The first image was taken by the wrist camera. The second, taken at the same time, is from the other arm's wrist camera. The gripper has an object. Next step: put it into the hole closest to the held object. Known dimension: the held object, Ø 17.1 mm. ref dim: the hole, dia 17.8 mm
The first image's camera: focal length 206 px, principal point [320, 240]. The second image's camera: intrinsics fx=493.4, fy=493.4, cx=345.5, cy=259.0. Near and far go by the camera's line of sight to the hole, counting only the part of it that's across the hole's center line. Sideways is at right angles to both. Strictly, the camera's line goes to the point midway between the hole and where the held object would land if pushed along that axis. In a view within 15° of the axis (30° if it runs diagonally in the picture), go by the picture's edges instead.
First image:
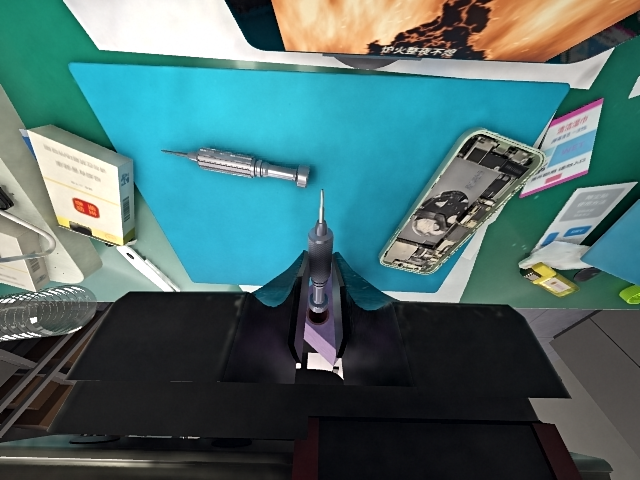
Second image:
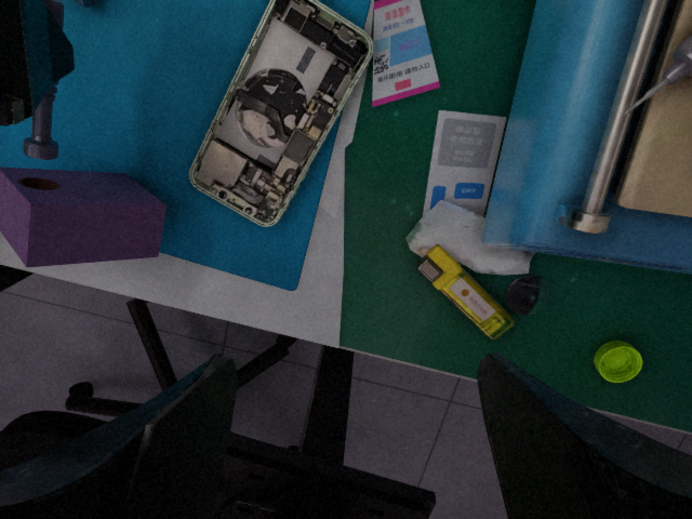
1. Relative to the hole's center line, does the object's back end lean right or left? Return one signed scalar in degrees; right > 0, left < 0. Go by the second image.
-2
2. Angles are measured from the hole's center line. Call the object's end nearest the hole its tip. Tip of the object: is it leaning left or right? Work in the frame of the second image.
Right.
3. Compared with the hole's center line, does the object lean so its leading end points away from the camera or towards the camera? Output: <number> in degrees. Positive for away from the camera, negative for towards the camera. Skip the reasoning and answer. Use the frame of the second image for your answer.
1
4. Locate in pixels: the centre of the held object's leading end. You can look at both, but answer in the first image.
[318, 304]
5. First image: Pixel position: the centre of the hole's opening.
[317, 314]
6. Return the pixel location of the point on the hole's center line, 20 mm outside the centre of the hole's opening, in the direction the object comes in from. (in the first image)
[318, 302]
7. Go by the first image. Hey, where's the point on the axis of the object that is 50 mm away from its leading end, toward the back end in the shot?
[319, 268]
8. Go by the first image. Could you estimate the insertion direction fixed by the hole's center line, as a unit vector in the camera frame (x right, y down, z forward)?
[-0.04, 0.75, 0.66]
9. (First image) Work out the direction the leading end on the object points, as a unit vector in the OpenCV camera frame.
[-0.02, 0.73, 0.68]
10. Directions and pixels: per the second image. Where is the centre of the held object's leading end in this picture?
[41, 155]
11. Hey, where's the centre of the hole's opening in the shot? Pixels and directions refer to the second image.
[39, 183]
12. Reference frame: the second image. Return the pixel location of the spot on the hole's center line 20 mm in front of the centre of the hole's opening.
[41, 150]
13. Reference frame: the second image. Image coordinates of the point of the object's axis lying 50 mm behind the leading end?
[44, 65]
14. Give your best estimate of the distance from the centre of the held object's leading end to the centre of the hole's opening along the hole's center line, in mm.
17.4 mm
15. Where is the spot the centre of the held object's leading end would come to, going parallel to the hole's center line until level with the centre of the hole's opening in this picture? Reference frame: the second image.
[39, 183]
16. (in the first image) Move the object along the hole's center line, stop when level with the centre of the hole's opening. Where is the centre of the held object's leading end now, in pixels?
[318, 314]
